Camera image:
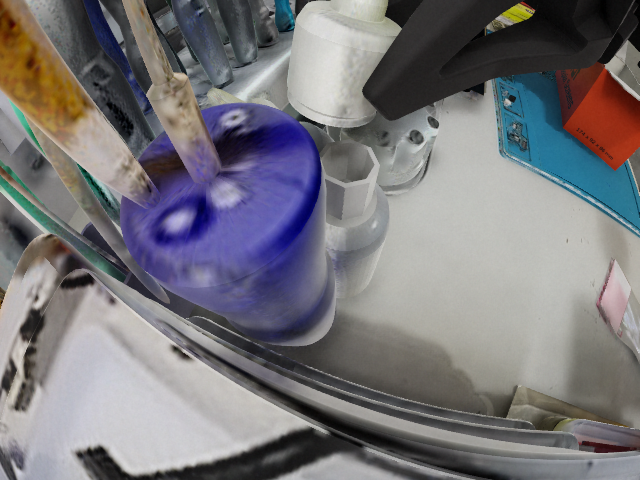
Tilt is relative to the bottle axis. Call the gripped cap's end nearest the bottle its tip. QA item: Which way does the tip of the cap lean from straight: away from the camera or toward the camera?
The tip leans 4° toward the camera.
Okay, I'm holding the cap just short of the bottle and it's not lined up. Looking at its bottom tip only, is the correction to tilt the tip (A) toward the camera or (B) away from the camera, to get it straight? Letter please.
B
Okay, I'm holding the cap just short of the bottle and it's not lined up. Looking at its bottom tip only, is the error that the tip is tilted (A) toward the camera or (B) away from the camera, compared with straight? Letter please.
A
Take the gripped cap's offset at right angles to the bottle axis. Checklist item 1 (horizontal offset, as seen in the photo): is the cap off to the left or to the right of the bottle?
Left
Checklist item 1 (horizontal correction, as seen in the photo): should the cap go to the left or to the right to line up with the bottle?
Right
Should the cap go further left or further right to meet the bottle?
right
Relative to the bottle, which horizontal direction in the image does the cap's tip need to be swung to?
Right
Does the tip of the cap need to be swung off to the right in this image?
Yes.
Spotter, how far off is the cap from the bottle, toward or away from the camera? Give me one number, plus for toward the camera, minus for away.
-4 mm
